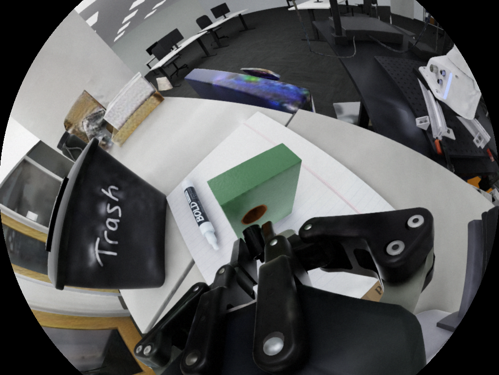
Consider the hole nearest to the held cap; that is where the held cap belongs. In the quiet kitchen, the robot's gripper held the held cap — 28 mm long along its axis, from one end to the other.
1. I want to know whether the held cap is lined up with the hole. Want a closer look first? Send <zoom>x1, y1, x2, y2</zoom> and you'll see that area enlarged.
<zoom>180, 180, 280, 280</zoom>
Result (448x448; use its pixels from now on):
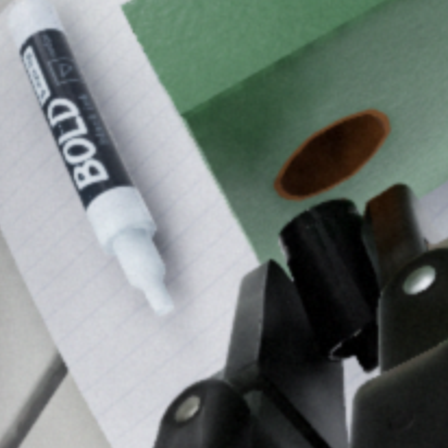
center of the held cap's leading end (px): (316, 221)
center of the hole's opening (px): (333, 157)
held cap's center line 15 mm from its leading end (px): (354, 295)
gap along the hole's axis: 0.87 cm
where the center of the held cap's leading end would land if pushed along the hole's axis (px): (291, 183)

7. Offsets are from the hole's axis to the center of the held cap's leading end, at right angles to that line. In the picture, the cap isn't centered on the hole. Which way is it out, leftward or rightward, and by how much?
Leftward, 9.0 mm

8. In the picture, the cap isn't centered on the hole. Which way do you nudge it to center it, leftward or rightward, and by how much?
Rightward, 9.0 mm

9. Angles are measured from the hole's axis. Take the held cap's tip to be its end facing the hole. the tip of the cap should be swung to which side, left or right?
left

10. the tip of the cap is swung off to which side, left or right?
right
